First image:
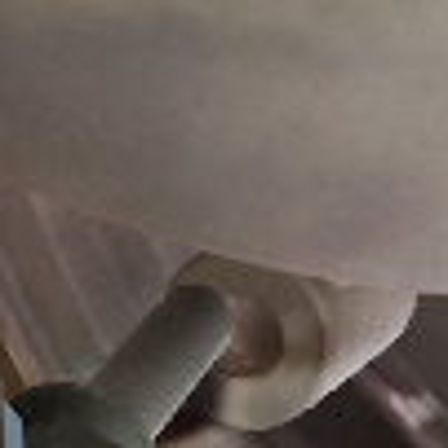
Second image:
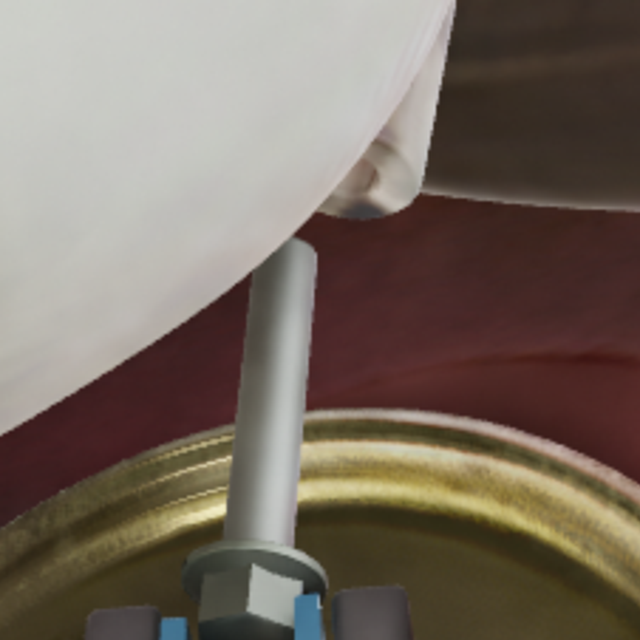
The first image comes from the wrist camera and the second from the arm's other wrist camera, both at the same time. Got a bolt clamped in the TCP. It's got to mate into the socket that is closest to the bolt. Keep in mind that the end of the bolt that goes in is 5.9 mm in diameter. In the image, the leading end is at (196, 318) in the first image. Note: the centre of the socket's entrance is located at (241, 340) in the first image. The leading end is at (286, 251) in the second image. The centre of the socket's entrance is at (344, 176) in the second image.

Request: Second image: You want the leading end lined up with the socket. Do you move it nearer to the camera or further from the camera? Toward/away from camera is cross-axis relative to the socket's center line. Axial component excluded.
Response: Further

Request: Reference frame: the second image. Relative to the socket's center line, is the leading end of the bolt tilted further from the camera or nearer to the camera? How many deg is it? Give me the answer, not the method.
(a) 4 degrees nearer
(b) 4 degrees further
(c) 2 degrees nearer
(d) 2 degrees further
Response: b

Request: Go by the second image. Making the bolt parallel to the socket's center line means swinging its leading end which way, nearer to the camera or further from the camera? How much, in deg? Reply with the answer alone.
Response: Nearer, 4 degrees

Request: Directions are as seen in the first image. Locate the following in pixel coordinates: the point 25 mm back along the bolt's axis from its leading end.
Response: (107, 425)

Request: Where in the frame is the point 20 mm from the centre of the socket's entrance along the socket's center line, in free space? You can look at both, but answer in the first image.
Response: (153, 403)

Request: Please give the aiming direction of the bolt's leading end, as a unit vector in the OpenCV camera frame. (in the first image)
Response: [0.15, -0.28, 0.95]

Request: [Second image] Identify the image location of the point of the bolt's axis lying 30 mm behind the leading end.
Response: (258, 533)

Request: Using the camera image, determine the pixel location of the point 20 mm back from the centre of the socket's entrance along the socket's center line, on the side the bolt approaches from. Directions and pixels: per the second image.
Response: (310, 345)

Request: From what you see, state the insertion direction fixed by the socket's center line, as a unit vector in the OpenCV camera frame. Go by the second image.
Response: [0.18, -0.74, 0.65]

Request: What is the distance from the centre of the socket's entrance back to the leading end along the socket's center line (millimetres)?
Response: 12 mm

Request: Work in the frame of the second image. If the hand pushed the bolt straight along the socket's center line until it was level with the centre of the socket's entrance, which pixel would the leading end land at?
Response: (307, 154)

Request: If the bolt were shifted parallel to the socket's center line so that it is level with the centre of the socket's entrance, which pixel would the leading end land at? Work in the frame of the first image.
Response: (246, 285)
